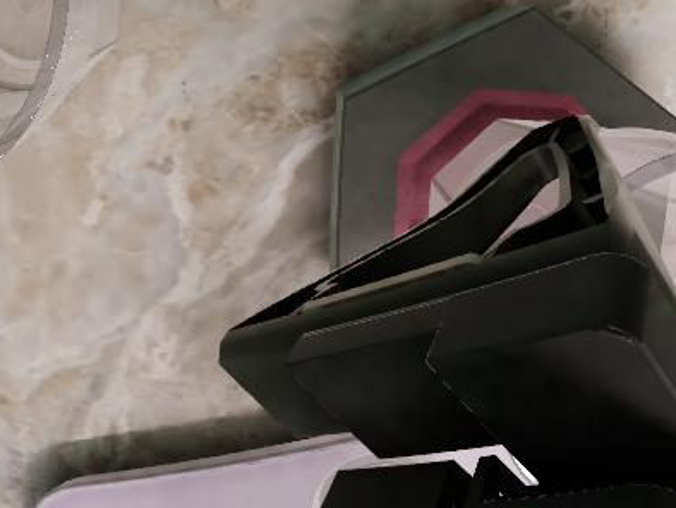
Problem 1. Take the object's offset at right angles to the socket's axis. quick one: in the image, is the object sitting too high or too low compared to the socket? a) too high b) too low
b
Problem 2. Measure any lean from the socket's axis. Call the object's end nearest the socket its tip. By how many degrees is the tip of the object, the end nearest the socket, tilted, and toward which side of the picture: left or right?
3.9° to the left
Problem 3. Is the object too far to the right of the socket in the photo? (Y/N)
Y
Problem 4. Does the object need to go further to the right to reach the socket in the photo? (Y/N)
N
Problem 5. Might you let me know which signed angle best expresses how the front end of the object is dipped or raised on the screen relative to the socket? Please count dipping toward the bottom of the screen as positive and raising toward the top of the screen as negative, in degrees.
-1.8°
